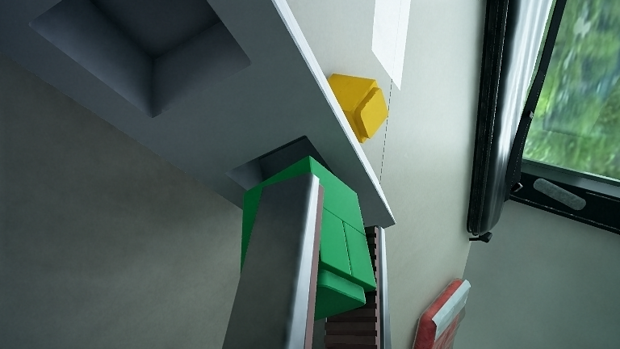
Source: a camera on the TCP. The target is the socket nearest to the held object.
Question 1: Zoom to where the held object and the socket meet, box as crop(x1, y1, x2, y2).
crop(180, 30, 450, 300)
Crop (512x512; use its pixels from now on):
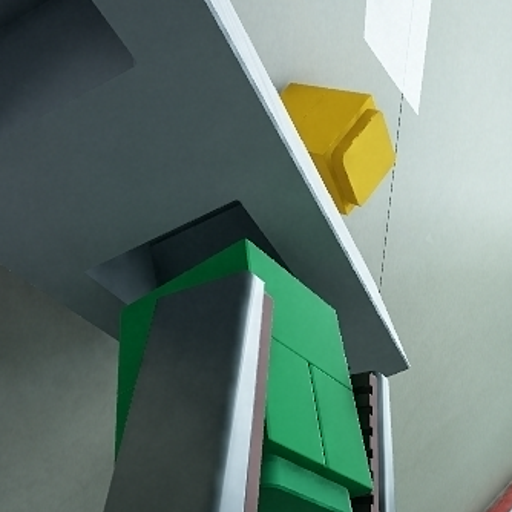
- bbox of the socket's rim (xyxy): [83, 198, 296, 334]
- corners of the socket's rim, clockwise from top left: (83, 271), (237, 198), (296, 278), (167, 334)
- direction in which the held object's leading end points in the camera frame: [-0.09, -0.78, 0.62]
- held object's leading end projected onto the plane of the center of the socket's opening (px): (222, 280)
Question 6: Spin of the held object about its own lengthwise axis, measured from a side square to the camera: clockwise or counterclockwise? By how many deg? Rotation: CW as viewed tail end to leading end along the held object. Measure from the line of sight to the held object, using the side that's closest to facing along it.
counterclockwise, 35°
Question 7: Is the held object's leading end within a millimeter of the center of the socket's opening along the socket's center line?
no
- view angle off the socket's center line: 56°
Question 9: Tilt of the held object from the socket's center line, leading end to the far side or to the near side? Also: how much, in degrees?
far side, 5°
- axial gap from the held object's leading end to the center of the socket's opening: 8 mm
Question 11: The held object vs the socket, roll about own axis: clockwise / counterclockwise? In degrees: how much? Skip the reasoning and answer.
counterclockwise, 13°
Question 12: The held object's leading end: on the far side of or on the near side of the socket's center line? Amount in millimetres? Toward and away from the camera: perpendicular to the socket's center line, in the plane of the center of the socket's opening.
far side, 4 mm
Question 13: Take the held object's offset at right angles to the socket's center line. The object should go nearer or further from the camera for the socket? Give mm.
Nearer, 4 mm.
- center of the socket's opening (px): (198, 275)
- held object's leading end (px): (230, 310)
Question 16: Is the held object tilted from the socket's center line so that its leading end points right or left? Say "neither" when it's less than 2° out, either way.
right
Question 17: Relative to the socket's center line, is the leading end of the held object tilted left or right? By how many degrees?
right, 8°
